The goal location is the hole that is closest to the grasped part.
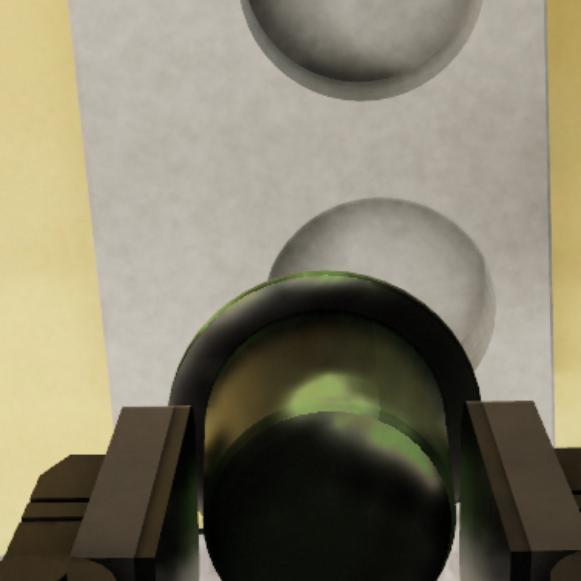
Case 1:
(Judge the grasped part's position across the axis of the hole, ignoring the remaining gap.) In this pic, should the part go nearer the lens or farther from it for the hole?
Farther
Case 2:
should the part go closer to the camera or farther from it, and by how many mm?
farther from the camera, 12.2 mm
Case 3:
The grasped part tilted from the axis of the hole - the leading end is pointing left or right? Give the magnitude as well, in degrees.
1° left
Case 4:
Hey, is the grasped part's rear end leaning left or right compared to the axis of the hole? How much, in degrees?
1° right
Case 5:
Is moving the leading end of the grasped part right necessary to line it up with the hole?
yes
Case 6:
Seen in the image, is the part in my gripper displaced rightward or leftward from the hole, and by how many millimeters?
Leftward, 7.9 mm
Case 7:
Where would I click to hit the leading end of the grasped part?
(325, 420)
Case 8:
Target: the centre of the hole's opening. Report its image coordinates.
(379, 310)
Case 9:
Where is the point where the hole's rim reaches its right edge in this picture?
(495, 303)
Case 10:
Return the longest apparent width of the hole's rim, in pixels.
233
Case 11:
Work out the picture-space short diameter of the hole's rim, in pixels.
220
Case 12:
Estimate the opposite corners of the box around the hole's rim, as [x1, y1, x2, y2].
[262, 197, 495, 419]
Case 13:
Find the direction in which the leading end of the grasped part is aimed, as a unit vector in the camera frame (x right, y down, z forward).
[-0.03, -0.27, 0.96]
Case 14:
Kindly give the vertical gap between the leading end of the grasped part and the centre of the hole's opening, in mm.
75.6
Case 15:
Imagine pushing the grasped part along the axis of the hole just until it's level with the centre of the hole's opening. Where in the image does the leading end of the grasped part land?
(323, 239)
